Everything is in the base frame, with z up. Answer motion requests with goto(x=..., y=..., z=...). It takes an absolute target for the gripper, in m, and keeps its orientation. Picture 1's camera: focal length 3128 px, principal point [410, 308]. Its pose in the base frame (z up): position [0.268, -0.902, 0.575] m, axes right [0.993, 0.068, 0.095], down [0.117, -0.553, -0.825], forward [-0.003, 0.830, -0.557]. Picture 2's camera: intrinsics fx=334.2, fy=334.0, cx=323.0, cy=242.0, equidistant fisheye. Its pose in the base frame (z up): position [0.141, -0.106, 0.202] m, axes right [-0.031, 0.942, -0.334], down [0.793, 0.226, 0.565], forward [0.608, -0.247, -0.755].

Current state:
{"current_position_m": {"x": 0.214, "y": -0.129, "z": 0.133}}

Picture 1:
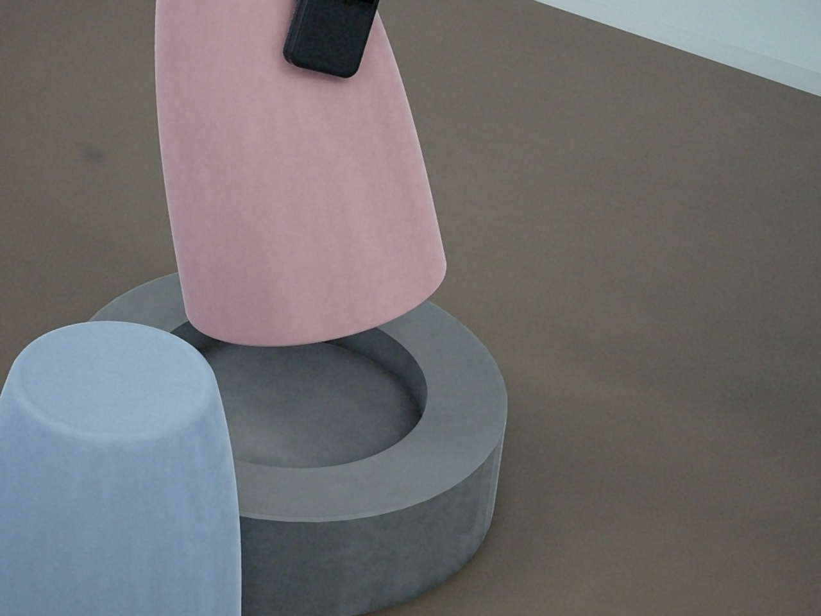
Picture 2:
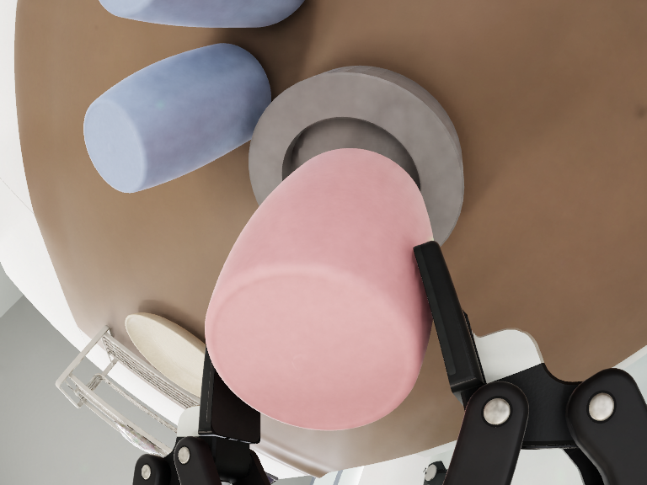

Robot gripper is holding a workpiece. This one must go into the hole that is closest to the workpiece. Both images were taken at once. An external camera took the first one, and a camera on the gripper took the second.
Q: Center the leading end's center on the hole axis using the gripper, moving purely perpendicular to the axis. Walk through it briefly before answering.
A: Now at {"x": 0.214, "y": -0.129, "z": 0.133}
Move by {"x": -0.006, "y": -0.010, "z": 0.000}
x: 0.214 - 0.006 = 0.208
y: -0.129 - 0.010 = -0.139
z: 0.133 + 0.000 = 0.133
Answer: goto(x=0.208, y=-0.139, z=0.133)

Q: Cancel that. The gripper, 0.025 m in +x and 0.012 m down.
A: goto(x=0.239, y=-0.129, z=0.121)
